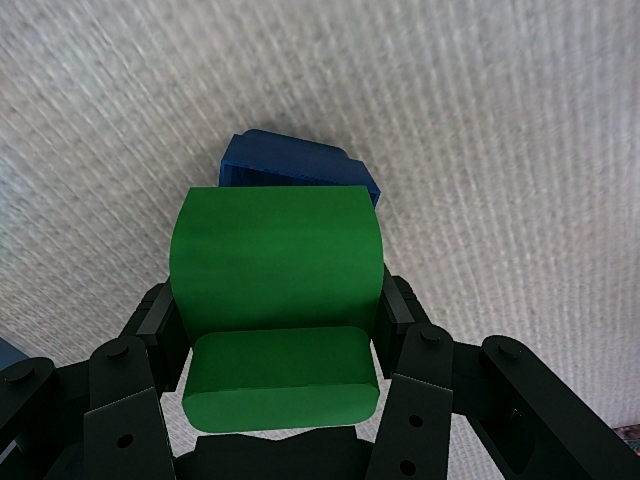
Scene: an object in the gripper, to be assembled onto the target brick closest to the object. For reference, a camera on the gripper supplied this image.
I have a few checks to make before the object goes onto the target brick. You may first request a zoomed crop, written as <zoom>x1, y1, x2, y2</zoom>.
<zoom>60, 90, 450, 480</zoom>
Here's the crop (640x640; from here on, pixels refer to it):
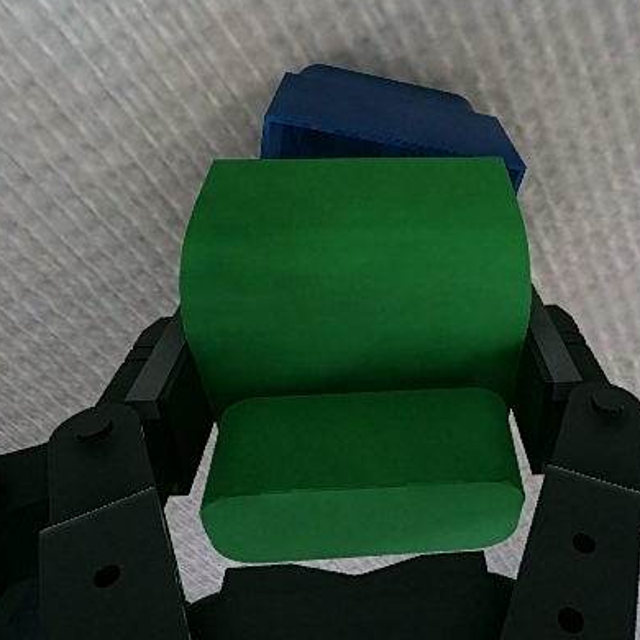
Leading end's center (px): (365, 266)
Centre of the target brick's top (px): (375, 253)
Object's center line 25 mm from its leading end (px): (365, 342)
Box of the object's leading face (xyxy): [212, 156, 503, 353]
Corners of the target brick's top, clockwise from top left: (265, 113), (527, 167), (458, 358), (242, 330)
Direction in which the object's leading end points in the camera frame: [-0.08, -0.63, 0.77]
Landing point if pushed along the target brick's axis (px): (366, 254)
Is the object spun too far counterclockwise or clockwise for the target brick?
Counterclockwise
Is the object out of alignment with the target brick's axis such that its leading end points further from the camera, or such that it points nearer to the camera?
Nearer
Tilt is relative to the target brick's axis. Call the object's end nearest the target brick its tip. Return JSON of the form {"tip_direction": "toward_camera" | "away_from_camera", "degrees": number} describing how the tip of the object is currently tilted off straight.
{"tip_direction": "toward_camera", "degrees": 8}
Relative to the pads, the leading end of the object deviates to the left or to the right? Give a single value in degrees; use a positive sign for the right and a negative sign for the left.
0
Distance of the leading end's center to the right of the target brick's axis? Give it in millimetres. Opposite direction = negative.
-2.5
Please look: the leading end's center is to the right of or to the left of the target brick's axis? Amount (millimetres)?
Left, 2.5 mm
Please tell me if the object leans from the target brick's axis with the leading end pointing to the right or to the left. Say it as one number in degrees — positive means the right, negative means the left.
0
